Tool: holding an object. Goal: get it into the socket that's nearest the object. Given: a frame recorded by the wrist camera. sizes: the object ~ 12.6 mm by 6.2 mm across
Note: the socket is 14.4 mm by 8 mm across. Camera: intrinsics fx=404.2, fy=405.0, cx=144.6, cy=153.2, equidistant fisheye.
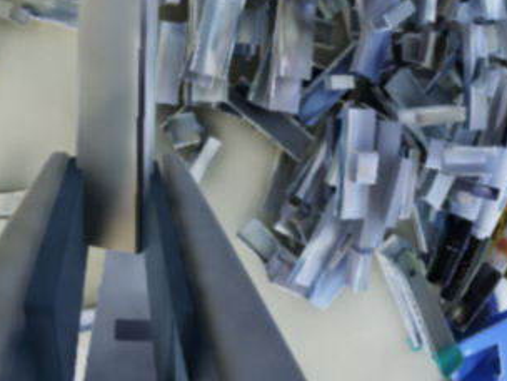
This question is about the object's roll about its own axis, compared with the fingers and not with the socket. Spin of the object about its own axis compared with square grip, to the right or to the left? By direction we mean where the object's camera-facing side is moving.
left
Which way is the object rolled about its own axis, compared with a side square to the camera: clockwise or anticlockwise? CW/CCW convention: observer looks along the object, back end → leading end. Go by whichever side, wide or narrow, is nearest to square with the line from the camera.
clockwise
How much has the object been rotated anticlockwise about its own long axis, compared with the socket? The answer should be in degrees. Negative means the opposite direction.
-21
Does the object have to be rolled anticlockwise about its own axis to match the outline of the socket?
yes
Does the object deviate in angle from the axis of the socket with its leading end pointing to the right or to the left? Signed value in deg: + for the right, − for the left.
1
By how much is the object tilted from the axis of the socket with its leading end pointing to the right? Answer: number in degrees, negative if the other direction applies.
1
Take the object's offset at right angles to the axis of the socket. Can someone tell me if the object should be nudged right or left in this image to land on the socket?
It should be nudged right.
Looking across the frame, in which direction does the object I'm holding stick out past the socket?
To the left.
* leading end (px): [113, 243]
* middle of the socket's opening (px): [149, 330]
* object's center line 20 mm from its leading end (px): [114, 135]
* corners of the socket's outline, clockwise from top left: [115, 318], [182, 320], [187, 341], [113, 340]
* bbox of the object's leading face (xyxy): [75, 233, 151, 254]
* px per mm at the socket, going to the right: 4.9
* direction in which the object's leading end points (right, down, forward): [-0.02, 0.99, 0.15]
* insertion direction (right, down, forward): [-0.04, 0.99, 0.16]
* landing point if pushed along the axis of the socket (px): [112, 329]
